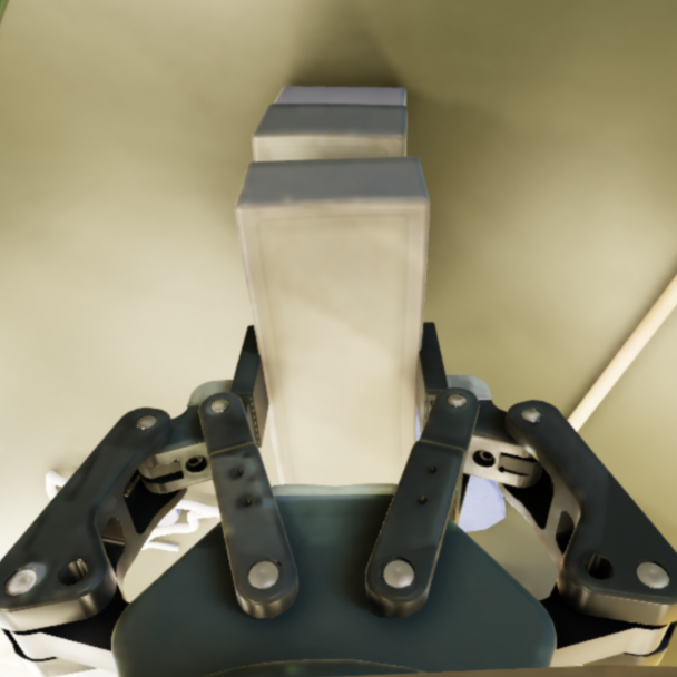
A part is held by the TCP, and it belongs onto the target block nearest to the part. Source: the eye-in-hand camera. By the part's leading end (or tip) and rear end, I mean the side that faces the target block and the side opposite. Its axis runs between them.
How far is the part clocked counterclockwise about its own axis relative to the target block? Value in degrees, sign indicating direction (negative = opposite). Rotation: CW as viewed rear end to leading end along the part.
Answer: 1
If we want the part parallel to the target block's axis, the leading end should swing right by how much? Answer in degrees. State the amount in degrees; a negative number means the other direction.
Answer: 6
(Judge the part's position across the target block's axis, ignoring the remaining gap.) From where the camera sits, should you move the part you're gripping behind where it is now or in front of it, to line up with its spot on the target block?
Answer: Behind
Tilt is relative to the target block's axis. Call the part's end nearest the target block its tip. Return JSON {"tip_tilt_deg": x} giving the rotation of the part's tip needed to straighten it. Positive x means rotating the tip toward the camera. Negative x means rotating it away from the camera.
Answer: {"tip_tilt_deg": 2}
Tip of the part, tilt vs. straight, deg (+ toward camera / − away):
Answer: -2°
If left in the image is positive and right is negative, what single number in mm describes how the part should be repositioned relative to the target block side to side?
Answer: +5 mm
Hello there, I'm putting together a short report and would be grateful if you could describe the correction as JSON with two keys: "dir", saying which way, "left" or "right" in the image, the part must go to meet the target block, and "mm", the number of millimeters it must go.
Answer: {"dir": "left", "mm": 5}
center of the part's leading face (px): (341, 327)
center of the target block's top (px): (333, 296)
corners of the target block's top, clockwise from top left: (247, 132), (406, 134), (395, 412), (284, 406)
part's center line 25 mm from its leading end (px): (341, 374)
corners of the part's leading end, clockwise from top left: (246, 160), (419, 153), (406, 441), (288, 445)
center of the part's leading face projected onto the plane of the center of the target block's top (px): (347, 294)
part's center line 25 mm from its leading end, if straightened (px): (332, 374)
